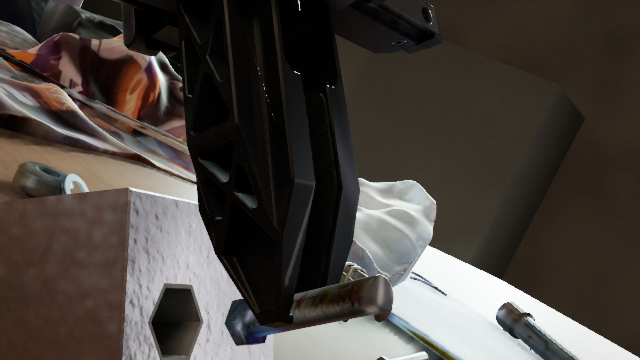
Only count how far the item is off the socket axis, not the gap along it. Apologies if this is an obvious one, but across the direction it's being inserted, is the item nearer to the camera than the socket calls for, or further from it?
further
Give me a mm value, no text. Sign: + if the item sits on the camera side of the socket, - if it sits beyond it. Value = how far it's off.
-8
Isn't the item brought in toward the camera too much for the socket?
No
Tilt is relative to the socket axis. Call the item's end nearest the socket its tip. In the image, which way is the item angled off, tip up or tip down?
Tip down
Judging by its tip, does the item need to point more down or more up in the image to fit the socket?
up
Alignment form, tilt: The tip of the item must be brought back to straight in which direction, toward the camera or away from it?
The tip must be brought back 11° toward the camera.
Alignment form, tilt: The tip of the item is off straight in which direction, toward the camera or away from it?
The tip is off straight by 11° away from the camera.
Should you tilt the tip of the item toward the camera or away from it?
toward
